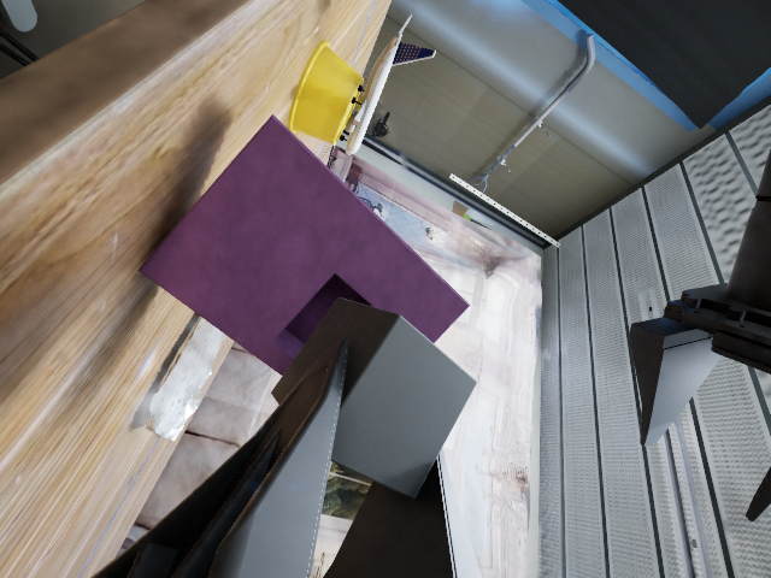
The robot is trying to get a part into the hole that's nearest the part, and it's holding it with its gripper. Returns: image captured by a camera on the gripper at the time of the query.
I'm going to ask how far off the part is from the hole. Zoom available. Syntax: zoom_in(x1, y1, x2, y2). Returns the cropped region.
zoom_in(140, 200, 440, 500)
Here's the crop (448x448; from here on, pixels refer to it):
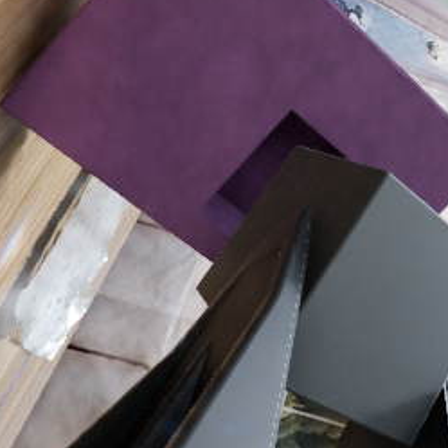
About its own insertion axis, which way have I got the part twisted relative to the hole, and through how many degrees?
Counterclockwise, through 1.8 degrees.
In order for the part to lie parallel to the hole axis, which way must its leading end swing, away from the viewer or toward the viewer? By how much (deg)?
toward, 4.8°
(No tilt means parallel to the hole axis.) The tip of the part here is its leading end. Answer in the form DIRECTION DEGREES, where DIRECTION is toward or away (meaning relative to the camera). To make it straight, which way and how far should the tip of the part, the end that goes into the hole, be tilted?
toward 4.8
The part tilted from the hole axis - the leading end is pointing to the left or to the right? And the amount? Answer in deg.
left, 23.7°
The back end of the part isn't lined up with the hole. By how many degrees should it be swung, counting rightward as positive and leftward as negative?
-23.7°
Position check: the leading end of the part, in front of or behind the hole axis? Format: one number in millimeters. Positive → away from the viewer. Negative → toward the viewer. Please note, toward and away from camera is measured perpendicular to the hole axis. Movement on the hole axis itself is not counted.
4.6
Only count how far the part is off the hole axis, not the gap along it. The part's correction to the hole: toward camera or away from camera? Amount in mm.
Toward camera, 4.6 mm.
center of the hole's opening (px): (297, 205)
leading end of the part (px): (307, 253)
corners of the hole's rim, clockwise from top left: (291, 109), (392, 197), (302, 293), (196, 213)
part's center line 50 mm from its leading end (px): (395, 313)
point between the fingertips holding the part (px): (364, 269)
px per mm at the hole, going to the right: 2.6
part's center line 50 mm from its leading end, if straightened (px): (314, 347)
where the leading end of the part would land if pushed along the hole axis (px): (305, 215)
